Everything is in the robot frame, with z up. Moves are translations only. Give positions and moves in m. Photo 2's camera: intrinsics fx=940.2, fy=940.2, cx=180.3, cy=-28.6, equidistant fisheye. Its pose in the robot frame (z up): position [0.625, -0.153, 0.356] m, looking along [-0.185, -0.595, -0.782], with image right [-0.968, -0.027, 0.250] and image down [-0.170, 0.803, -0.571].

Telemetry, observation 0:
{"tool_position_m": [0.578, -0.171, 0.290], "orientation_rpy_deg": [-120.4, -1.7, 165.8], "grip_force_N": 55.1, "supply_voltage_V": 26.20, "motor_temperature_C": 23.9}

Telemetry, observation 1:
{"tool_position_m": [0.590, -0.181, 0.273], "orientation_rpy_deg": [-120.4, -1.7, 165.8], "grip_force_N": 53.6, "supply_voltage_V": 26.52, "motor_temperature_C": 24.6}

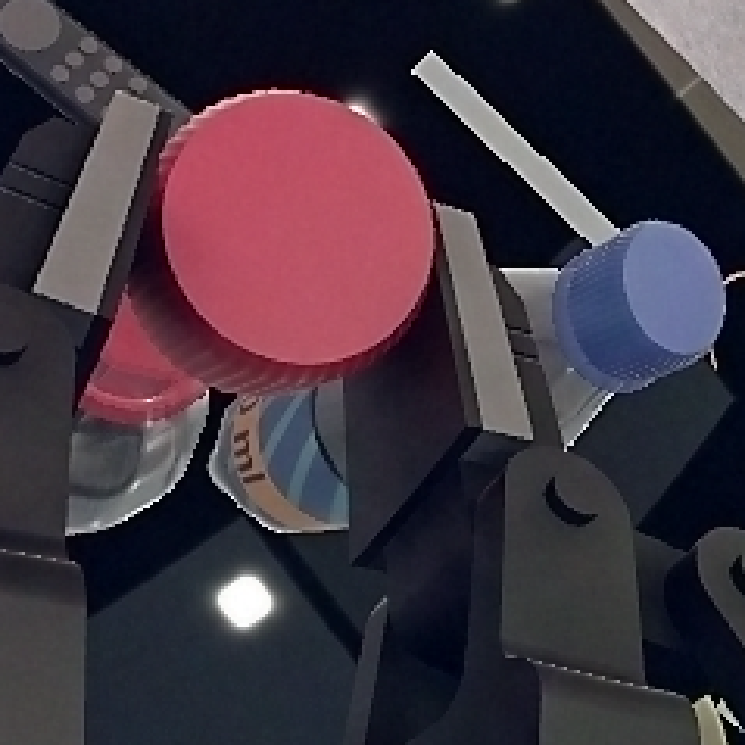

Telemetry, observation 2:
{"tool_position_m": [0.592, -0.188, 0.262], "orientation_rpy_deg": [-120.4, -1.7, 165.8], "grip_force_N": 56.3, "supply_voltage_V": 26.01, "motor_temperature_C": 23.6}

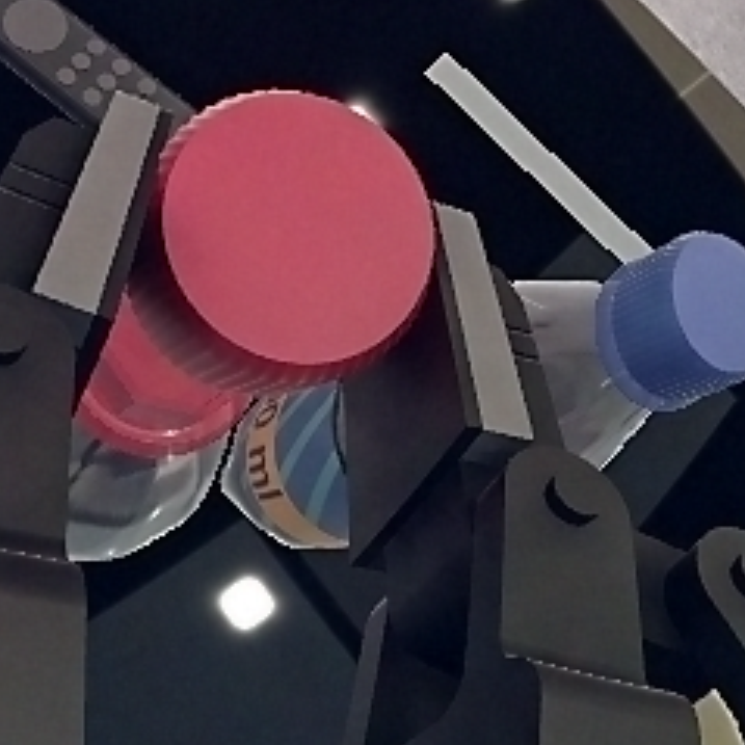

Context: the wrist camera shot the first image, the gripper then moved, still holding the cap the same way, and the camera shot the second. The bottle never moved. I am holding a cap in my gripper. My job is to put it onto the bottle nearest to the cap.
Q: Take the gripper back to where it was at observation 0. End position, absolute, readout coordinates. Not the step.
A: [0.578, -0.171, 0.290]

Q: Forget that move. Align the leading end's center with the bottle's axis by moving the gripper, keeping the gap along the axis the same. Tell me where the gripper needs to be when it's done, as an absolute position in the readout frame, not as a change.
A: [0.593, -0.187, 0.262]

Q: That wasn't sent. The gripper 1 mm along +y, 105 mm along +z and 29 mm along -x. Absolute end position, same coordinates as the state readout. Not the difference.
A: [0.563, -0.187, 0.367]
